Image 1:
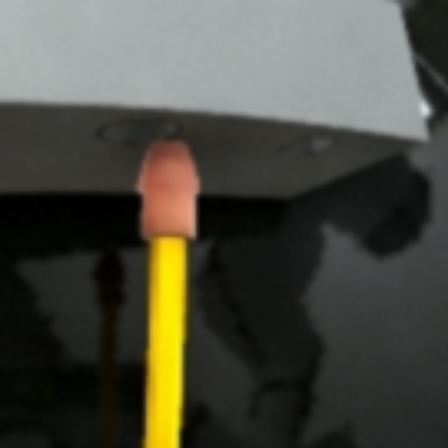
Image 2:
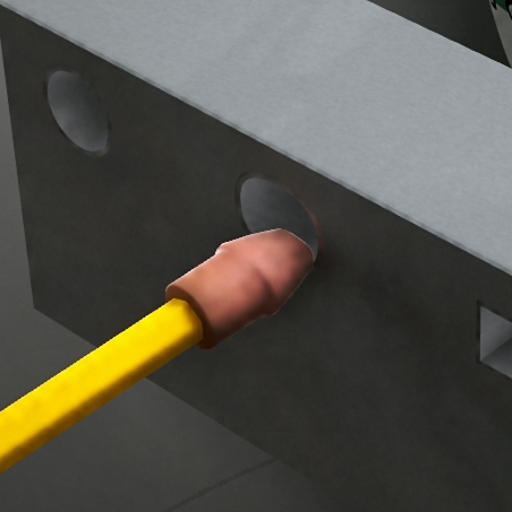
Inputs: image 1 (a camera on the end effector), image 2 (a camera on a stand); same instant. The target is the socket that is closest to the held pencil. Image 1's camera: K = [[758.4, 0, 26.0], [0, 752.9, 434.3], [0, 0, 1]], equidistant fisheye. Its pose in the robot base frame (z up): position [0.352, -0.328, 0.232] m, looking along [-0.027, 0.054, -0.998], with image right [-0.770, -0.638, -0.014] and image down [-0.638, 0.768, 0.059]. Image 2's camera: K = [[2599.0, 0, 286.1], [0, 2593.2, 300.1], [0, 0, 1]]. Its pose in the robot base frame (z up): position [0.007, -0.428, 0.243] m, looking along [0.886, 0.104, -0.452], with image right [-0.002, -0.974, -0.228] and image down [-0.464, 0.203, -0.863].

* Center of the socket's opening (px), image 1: [139, 131]
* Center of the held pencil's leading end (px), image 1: [168, 142]
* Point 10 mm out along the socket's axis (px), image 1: [144, 173]
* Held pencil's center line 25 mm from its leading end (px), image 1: [168, 250]
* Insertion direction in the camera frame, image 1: [-0.08, -0.99, -0.06]
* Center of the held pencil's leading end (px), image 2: [298, 245]
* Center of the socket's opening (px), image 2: [278, 222]
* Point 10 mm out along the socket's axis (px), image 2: [233, 251]
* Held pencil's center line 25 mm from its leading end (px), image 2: [174, 327]
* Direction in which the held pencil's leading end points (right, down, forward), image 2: [0.75, -0.50, 0.44]
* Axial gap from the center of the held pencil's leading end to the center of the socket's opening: 3 mm
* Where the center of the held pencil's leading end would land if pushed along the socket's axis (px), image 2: [310, 238]
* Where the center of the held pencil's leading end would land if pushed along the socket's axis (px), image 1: [167, 132]
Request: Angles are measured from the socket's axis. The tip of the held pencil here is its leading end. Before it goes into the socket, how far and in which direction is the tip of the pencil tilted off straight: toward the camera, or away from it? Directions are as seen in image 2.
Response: 7° toward the camera
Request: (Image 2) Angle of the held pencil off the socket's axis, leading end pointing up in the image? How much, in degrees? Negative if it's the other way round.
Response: 0
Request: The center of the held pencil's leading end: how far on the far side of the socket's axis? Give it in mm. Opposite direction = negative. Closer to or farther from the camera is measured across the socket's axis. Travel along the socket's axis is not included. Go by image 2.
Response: -5
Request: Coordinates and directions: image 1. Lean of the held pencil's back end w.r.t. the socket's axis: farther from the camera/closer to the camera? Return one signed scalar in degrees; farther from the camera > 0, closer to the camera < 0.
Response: +3
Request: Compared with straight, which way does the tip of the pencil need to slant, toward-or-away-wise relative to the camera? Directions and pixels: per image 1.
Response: Away from the camera
